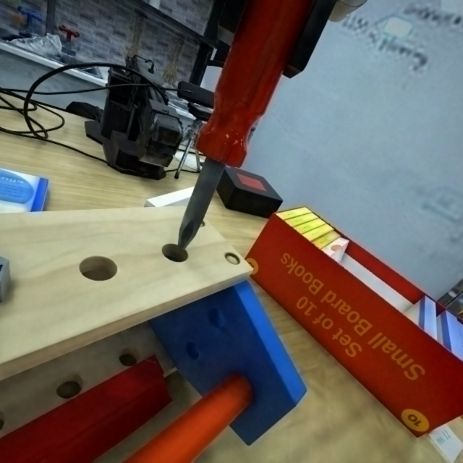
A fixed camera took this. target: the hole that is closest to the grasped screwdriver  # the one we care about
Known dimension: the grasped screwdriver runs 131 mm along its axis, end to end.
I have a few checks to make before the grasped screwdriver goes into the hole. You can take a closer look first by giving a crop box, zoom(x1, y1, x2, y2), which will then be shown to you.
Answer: zoom(130, 210, 230, 310)
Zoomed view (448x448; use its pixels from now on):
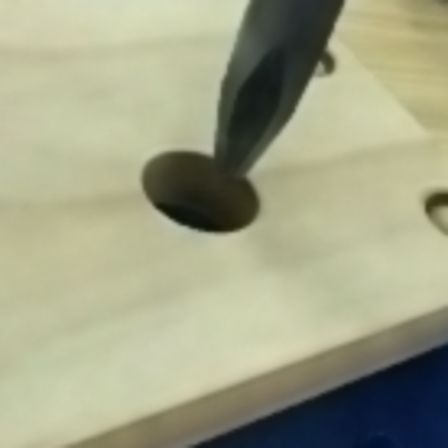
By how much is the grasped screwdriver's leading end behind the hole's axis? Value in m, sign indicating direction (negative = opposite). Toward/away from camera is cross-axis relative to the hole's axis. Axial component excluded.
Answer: 0.001
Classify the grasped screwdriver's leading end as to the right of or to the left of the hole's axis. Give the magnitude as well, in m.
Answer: Right, 0.002 m
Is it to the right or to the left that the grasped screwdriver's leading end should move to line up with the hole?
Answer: Left
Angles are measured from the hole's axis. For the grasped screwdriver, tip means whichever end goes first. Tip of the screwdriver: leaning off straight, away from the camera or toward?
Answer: Toward
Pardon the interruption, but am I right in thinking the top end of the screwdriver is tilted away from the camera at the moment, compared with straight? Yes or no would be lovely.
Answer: Yes
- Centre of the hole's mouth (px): x=201, y=189
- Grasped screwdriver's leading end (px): x=228, y=171
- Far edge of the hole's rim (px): x=216, y=157
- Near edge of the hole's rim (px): x=185, y=225
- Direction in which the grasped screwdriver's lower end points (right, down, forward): [-0.40, 0.85, 0.34]
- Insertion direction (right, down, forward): [-0.42, 0.77, 0.47]
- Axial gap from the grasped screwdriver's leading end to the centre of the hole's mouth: 0.003 m
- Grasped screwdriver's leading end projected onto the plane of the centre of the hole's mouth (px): x=220, y=189
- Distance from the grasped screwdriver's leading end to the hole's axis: 0.003 m
